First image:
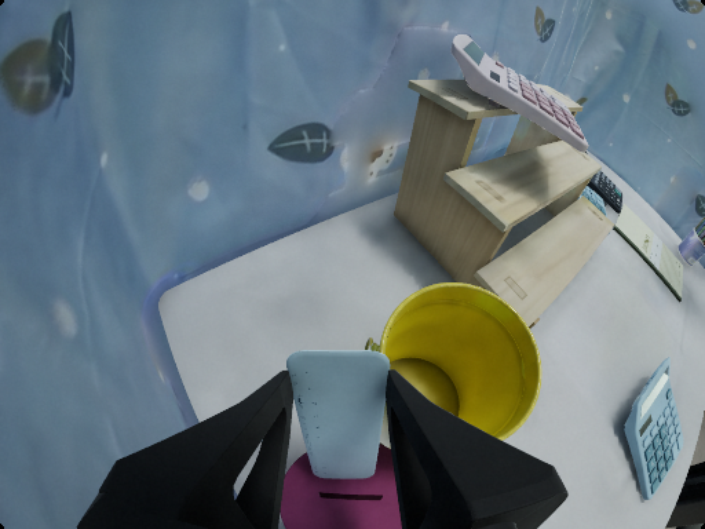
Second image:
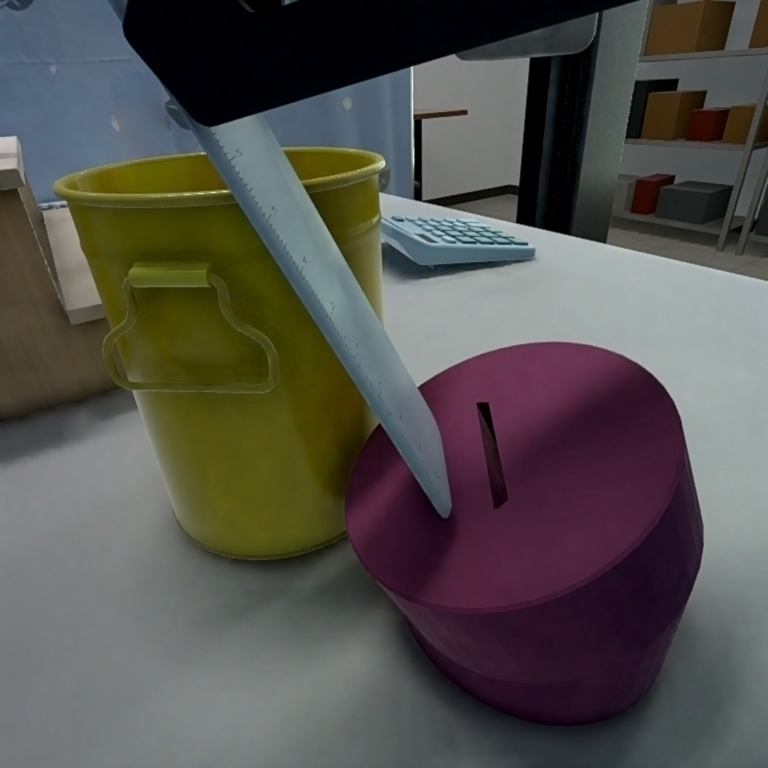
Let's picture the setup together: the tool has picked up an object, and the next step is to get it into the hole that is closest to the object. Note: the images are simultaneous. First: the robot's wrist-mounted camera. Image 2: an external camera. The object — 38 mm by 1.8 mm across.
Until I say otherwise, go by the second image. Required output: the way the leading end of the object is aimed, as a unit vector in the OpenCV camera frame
[0.45, 0.74, 0.50]
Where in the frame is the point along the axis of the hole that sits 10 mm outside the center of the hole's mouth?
[477, 422]
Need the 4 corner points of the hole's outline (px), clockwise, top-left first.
[476, 403], [488, 399], [509, 505], [494, 509]
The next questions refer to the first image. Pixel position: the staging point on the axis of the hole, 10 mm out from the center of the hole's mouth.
[350, 492]
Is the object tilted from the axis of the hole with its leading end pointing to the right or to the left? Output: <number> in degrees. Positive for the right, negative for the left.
-1
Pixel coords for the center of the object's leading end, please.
[343, 478]
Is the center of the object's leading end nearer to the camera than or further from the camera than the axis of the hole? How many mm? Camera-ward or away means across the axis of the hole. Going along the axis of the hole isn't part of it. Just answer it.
13.6 mm further
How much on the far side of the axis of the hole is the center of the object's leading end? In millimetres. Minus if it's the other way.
13.6
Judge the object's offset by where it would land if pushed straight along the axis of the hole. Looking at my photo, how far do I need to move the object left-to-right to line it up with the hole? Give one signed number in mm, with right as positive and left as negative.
+2.8 mm
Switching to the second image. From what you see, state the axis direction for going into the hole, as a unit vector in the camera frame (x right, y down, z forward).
[0.45, 0.73, 0.52]
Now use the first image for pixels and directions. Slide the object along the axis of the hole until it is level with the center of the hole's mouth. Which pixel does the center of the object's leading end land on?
[344, 478]
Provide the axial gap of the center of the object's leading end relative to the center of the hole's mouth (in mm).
0.7
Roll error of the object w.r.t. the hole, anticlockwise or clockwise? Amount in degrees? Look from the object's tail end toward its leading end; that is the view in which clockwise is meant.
4 degrees anticlockwise
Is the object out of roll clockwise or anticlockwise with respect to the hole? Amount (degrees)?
4 degrees anticlockwise
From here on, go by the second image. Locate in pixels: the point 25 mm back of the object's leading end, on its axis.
[405, 406]
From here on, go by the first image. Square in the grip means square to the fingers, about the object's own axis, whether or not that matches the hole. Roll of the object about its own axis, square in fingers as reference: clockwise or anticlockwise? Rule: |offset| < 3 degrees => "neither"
neither
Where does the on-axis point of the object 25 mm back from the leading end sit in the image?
[343, 463]
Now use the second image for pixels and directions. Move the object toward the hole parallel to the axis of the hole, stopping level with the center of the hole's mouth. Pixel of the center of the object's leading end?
[446, 475]
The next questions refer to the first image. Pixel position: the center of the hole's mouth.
[350, 497]
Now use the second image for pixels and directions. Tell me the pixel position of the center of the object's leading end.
[445, 473]
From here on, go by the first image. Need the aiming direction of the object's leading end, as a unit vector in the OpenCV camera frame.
[0.00, 0.88, 0.48]
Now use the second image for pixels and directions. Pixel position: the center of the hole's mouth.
[490, 448]
